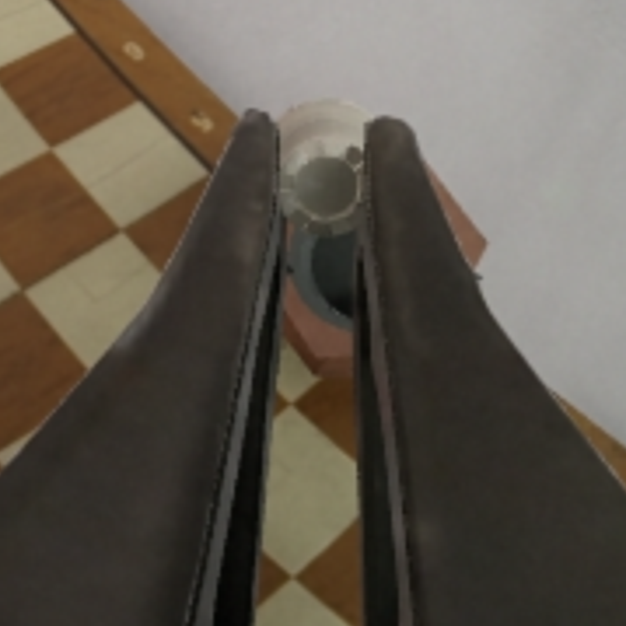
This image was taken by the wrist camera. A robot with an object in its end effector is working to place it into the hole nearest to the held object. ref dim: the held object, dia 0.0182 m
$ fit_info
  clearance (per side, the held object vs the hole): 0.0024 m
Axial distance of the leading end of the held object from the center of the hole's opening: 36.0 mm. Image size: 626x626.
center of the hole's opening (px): (369, 255)
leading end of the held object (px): (326, 164)
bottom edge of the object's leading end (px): (327, 228)
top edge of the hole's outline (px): (367, 190)
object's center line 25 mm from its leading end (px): (326, 187)
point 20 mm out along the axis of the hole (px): (359, 243)
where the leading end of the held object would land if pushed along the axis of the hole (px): (350, 203)
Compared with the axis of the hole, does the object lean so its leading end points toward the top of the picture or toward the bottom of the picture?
up
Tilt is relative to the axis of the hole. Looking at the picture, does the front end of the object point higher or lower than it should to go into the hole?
higher
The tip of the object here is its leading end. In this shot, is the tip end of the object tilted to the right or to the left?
It's tilted to the left.
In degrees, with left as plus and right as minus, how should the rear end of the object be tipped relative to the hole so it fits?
+6.0°
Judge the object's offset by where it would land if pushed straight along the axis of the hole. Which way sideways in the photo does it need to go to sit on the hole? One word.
right
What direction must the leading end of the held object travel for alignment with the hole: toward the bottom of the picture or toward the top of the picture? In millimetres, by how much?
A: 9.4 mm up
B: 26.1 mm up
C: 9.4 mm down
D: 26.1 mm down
C
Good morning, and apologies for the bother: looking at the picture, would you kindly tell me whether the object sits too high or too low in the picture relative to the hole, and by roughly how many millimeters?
Too high, by 9.4 mm
